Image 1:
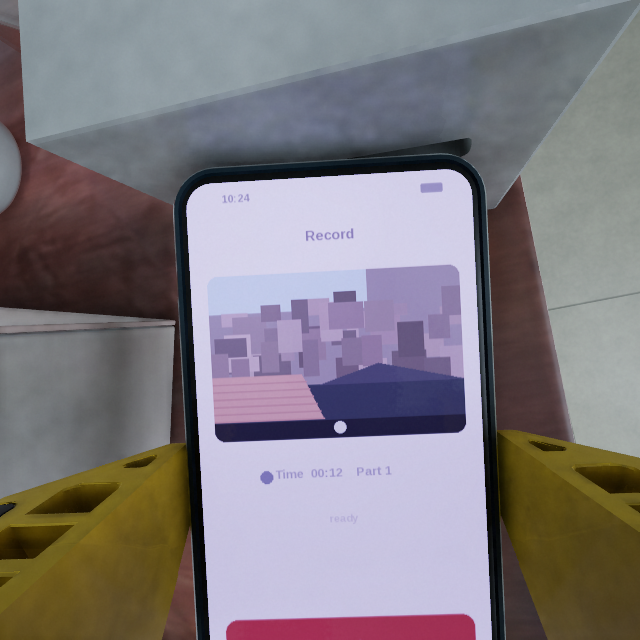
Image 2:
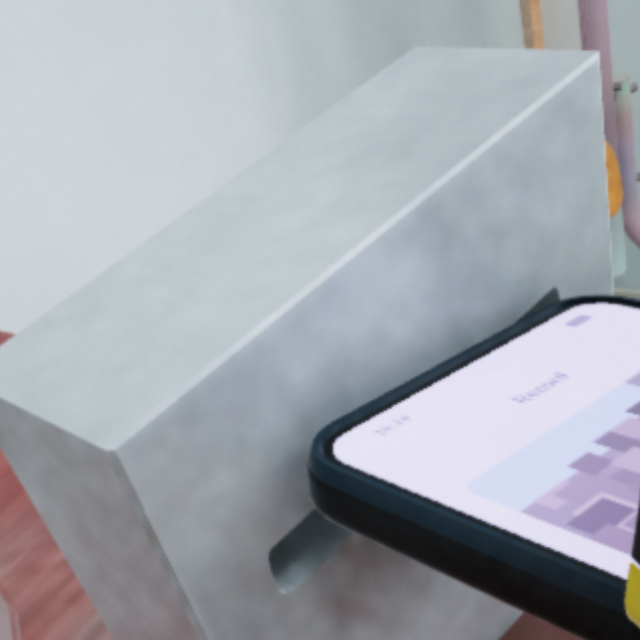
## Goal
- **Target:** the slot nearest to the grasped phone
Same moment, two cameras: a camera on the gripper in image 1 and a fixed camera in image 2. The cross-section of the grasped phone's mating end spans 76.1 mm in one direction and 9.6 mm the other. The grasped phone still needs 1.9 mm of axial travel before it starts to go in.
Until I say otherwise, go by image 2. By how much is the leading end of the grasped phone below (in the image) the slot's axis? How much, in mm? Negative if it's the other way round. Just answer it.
-8.5

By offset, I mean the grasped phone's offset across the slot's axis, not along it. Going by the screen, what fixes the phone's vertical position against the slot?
Bring it lower

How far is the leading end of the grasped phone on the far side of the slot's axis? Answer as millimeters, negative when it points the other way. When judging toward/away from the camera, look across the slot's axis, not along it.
-3.4

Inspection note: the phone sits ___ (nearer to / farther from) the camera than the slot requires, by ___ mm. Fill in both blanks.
Nearer to, 3.4 mm

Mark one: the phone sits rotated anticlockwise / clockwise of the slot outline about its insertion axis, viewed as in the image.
clockwise
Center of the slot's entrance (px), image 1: (319, 172)
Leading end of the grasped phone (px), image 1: (326, 164)
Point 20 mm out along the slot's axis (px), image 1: (323, 245)
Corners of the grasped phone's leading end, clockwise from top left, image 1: (190, 164), (464, 148), (450, 164), (204, 178)
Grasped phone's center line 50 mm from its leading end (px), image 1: (335, 364)
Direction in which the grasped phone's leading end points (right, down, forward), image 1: [-0.05, -1.00, -0.01]
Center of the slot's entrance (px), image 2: (429, 432)
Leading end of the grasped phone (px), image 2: (444, 382)
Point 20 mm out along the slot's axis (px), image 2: (529, 467)
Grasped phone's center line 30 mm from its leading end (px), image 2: (609, 433)
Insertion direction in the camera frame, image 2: [-0.66, -0.35, 0.67]
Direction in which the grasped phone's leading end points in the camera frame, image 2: [-0.66, -0.36, 0.67]
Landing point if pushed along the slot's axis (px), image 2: (435, 379)
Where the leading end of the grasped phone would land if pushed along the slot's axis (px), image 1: (326, 156)
